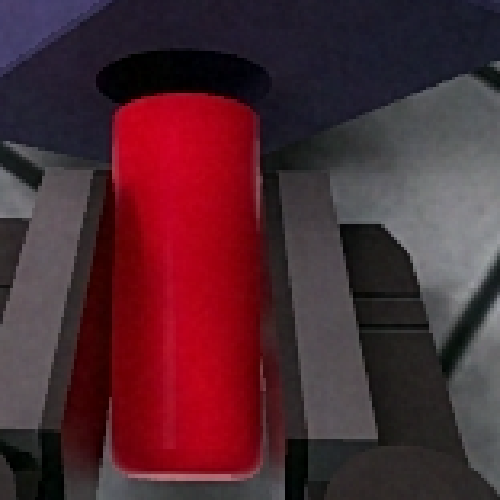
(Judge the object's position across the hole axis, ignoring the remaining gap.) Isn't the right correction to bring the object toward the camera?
Yes
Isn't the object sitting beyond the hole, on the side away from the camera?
Yes
